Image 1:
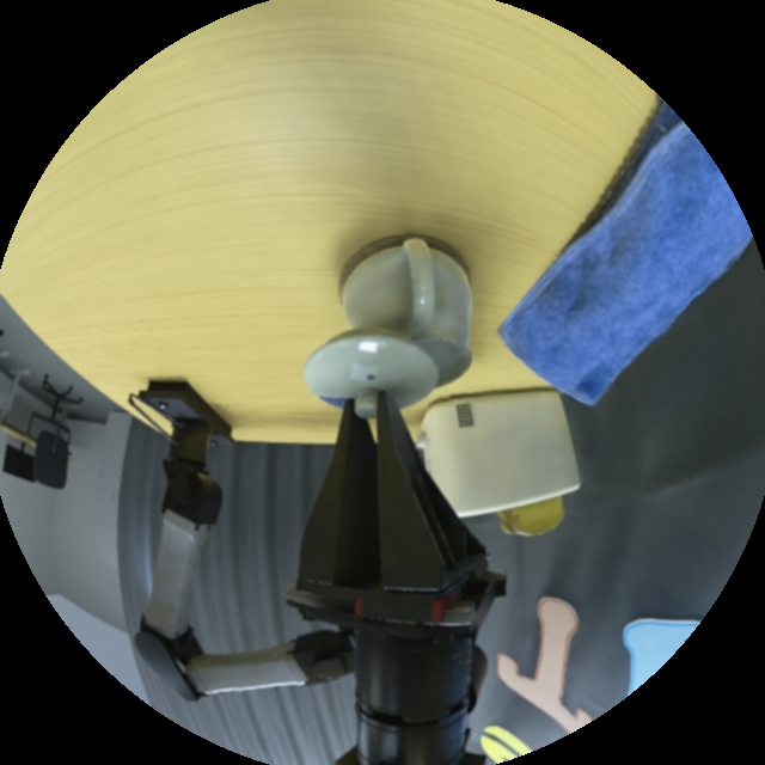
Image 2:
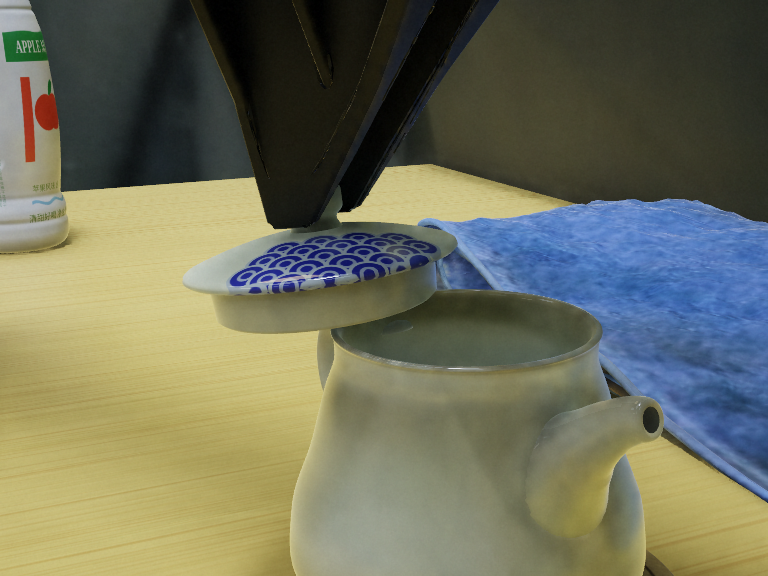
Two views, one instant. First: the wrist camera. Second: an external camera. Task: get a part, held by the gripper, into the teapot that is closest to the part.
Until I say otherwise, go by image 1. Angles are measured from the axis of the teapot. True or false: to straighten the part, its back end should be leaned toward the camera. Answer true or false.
false
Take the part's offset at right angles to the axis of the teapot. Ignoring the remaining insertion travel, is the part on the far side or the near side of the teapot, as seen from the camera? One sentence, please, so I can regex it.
It is on the near side.
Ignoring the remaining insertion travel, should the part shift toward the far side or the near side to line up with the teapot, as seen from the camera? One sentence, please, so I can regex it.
It should shift toward the far side.
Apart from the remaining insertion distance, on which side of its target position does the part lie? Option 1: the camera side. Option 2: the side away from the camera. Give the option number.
1
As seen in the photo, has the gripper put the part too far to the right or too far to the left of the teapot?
It has put it too far to the left.
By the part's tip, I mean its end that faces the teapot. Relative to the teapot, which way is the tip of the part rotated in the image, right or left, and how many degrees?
Right, 3.1 degrees
